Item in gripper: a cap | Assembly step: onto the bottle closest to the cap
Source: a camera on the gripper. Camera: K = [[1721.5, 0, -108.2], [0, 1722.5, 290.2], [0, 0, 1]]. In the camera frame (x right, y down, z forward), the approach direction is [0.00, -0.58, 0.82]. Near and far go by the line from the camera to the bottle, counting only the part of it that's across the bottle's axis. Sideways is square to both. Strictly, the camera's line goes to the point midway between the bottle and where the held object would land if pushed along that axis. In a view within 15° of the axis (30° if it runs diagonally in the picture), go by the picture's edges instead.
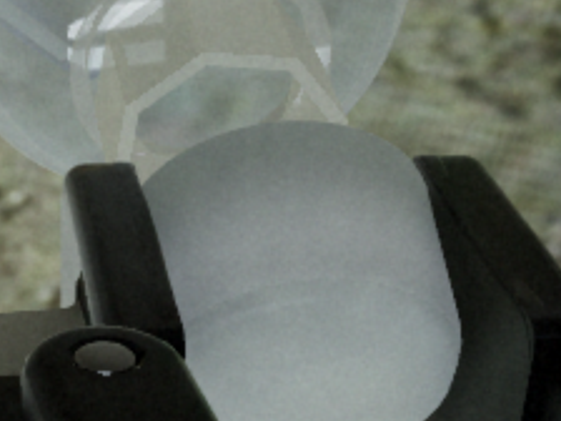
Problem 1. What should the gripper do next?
Swing the cap's rear end 5° right and 14° toward the camera, pivoting on its leading end. Move the cap 2 mm left and 3 mm toward the camera. Then guide it straight on.
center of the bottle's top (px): x=228, y=155
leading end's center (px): x=271, y=227
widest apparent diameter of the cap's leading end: 313 px
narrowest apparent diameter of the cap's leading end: 198 px
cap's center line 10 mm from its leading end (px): x=287, y=309
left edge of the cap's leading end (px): x=123, y=263
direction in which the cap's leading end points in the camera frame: [0.00, -0.77, 0.64]
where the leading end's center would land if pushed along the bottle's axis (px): x=253, y=172
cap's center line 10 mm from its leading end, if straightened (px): x=291, y=288
